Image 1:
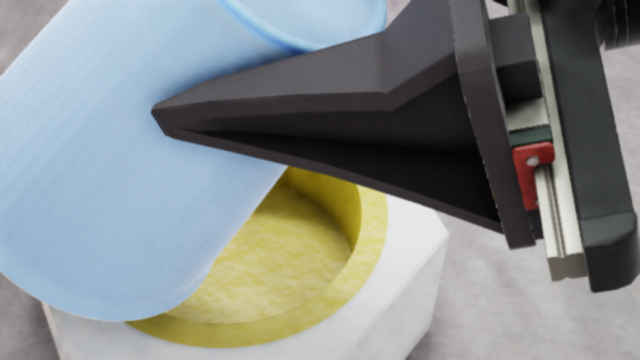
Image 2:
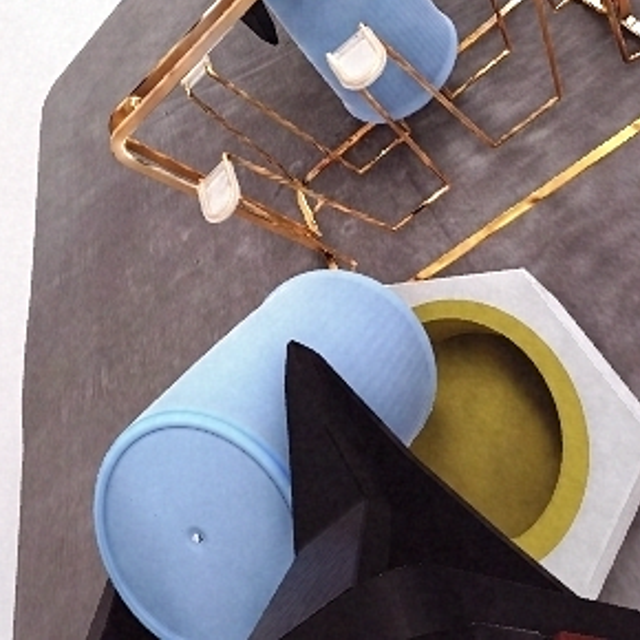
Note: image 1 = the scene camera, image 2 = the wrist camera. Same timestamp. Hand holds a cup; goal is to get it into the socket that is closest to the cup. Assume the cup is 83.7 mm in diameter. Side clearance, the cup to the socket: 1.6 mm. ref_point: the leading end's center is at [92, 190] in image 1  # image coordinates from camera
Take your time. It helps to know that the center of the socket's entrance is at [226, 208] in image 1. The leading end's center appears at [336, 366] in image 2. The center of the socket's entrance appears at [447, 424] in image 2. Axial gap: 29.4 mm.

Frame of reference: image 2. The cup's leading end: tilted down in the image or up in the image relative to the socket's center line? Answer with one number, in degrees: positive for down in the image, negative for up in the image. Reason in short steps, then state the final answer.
Leading end at [336, 366]
50 mm back along its center line: [292, 420]
If it were straight, that would be at [254, 349]
The difference has a component of 63.5 px down in the image
At about 3.13 px/mm, that's 63.5 / 3.13 = 20.3 mm
Its rear end leans asin(20.3 / 50) = 24° that way, so its leading end points up in the image
Answer: -24
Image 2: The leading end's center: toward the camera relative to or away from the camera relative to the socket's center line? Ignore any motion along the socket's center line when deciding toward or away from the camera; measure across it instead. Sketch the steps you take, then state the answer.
Image 2: leading end at [336, 366], socket at [447, 424]
Image 1: leading end at [92, 190], socket at [226, 208]
Let g be the gap along the axis, d the offset away from image 2's camera, and s the offset downward in image 2
s ≈ -15.3 mm
In image 2 it looks 45.5 mm out along the axis: 0.4 g + 0.91 d + 0.08 s = 45.5
In image 1 it looks 6.8 mm out along the axis: 0.62 g - 0.53 d - 0.58 s = 6.8
Solving: g = 29.5 mm, d = 38.4 mm
Answer: away
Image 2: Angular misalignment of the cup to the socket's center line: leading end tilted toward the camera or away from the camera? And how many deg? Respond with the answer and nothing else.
away, 21°
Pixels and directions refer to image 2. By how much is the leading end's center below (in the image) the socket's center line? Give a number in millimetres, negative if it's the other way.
-15.3
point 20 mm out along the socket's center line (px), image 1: [225, 168]
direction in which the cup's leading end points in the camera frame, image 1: [-0.55, 0.50, 0.66]
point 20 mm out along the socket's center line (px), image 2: [425, 422]
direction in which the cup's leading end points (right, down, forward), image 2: [0.31, -0.06, 0.95]
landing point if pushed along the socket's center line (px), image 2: [372, 374]
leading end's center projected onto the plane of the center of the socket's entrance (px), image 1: [103, 250]
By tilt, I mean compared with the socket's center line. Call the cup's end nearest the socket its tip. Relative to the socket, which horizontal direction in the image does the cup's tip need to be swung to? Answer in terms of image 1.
Right
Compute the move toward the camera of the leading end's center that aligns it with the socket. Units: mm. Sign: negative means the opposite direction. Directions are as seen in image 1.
-11.0
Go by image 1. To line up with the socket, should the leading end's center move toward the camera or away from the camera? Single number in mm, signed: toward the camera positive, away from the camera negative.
-11.0
